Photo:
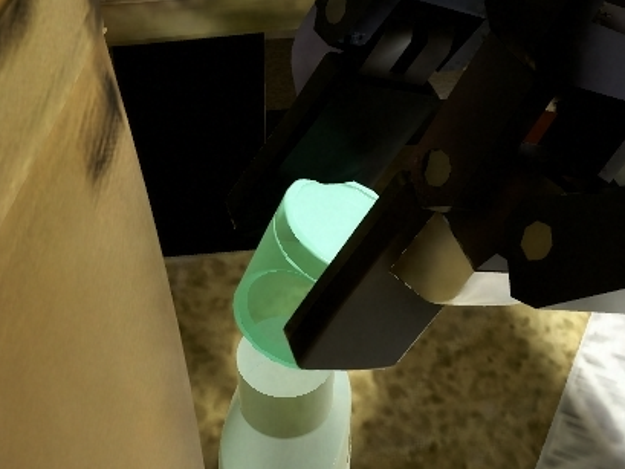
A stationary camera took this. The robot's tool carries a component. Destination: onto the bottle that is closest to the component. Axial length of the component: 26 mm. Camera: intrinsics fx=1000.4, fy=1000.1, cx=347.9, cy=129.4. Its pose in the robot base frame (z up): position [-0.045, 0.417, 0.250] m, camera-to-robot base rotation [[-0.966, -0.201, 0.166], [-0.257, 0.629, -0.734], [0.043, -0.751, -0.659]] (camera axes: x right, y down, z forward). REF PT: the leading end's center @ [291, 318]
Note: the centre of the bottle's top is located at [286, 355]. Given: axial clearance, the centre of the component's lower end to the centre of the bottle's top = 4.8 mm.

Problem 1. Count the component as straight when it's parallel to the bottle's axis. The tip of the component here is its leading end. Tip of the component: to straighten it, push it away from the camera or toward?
Away

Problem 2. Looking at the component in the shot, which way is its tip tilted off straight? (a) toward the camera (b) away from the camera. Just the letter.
a

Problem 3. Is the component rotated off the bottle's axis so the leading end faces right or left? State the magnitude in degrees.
21° left

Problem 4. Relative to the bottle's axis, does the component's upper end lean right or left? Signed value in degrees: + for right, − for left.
21

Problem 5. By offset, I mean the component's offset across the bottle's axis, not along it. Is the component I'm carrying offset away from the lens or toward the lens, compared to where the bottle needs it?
It's offset away from the lens.

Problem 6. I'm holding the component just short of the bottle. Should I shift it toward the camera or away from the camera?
I should shift it toward the camera.

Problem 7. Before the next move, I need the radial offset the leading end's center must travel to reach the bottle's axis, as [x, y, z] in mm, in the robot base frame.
[-0.3, 4.4, 0.0]

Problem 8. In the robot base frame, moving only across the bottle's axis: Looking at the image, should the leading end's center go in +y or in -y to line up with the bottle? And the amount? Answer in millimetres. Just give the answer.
4 mm +y

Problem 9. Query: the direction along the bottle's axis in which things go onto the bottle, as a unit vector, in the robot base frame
[0.00, 0.00, -1.00]

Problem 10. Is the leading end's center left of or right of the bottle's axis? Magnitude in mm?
1 mm right

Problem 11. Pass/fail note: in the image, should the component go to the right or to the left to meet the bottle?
To the left
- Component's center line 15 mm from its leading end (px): [323, 263]
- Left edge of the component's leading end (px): [231, 303]
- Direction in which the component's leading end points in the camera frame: [-0.39, 0.73, 0.56]
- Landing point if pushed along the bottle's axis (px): [291, 335]
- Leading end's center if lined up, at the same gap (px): [286, 338]
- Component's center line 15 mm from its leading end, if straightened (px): [292, 262]
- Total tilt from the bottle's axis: 21°
